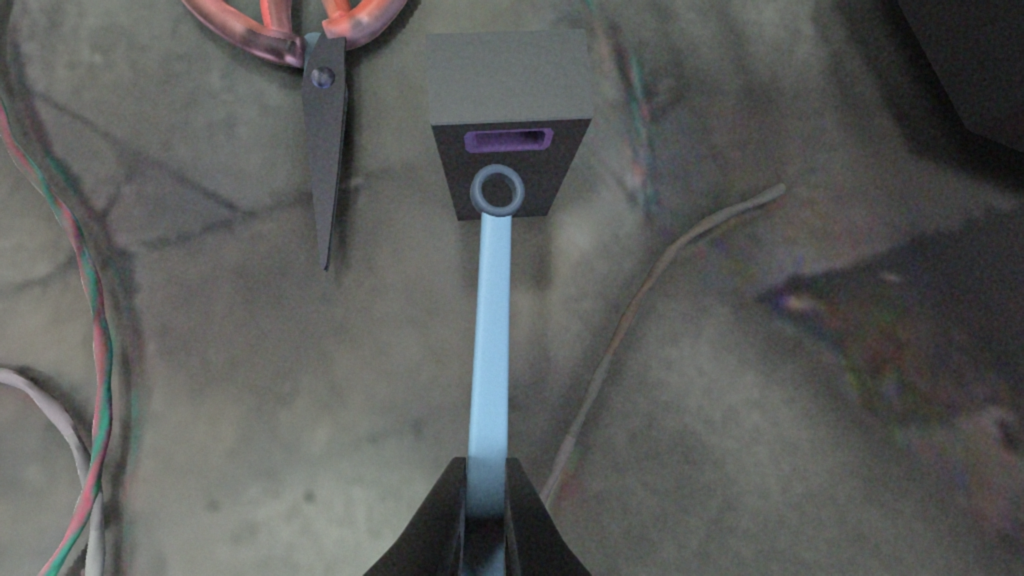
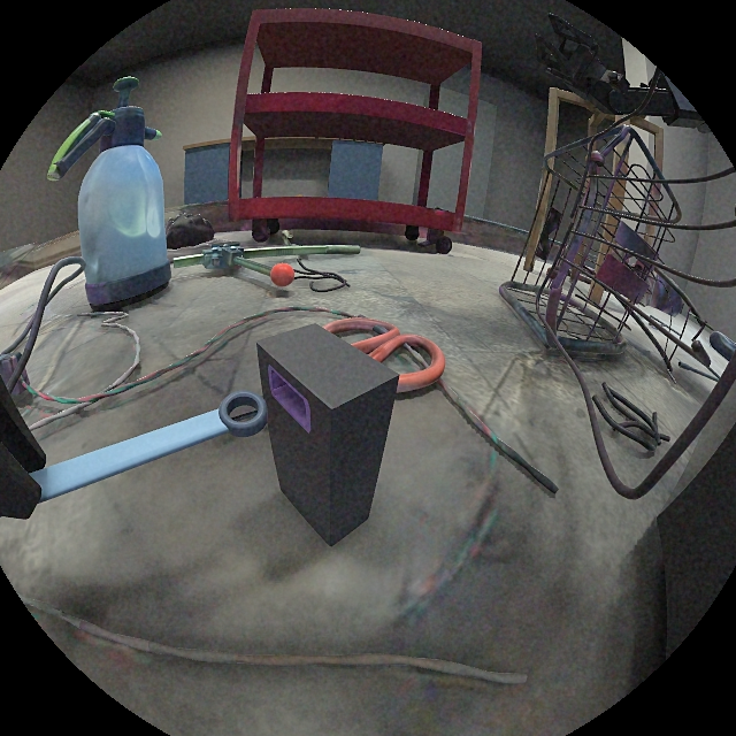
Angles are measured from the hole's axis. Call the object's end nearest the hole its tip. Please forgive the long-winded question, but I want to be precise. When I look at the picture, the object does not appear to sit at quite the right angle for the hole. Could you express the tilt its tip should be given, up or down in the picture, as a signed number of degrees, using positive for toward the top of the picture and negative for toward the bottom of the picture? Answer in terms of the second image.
+4°
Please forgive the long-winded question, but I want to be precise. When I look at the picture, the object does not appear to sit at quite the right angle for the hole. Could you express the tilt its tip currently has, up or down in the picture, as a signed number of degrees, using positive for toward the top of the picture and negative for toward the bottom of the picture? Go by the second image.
-4°
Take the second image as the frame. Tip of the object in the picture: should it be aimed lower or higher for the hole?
higher
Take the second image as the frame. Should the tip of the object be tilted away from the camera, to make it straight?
Yes
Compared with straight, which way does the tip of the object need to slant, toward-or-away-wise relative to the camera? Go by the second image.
Away from the camera
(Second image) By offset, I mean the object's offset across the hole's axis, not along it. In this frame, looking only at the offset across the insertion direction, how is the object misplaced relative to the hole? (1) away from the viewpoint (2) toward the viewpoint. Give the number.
1
